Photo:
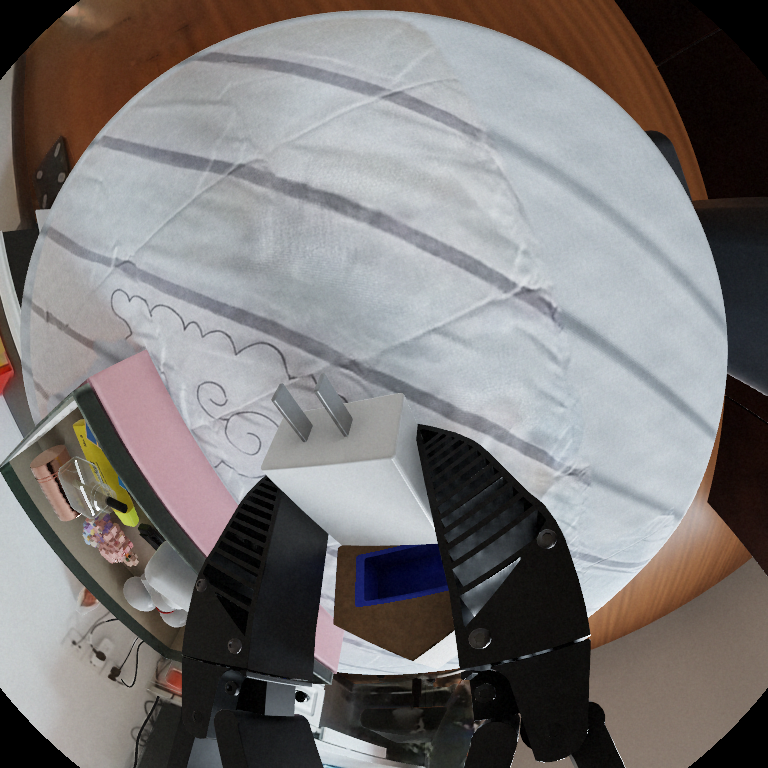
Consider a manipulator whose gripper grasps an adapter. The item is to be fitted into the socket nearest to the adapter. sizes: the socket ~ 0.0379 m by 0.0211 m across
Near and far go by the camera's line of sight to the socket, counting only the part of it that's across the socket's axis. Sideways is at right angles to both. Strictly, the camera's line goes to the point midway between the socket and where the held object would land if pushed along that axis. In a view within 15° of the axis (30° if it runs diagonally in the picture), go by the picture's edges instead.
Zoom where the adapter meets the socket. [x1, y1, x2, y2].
[210, 370, 550, 710]
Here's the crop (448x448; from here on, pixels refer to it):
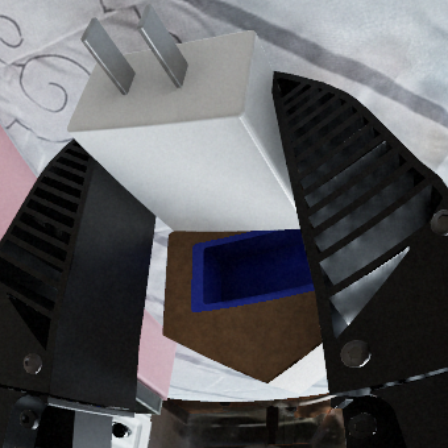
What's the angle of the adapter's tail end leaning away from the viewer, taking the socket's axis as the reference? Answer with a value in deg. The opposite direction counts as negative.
-5
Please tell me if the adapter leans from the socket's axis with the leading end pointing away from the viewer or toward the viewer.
away
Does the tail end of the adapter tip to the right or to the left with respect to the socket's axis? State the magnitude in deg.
0 degrees
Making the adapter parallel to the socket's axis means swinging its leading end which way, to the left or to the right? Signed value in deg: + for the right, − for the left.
0
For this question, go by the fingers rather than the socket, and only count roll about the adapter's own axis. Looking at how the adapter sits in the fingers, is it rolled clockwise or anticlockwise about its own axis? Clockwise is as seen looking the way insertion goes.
clockwise
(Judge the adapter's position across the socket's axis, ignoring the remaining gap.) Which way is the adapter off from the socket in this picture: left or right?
right
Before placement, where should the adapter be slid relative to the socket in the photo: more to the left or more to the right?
It should be slid more to the left.
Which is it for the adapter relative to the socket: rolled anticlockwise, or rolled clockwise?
clockwise
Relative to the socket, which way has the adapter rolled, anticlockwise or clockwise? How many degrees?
12 degrees clockwise
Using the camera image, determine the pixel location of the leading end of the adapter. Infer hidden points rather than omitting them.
[242, 197]
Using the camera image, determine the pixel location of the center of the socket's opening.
[258, 264]
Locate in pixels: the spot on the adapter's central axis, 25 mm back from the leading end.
[203, 146]
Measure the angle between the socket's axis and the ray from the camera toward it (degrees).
31
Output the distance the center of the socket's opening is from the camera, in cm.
14.4 cm
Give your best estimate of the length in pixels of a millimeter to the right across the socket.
3.2
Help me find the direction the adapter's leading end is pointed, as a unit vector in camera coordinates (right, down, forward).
[0.36, 0.73, 0.58]
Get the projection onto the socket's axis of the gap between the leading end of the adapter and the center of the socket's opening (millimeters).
32.2
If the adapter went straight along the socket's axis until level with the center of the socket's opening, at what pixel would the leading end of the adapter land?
[282, 246]
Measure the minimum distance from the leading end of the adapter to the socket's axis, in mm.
9.5
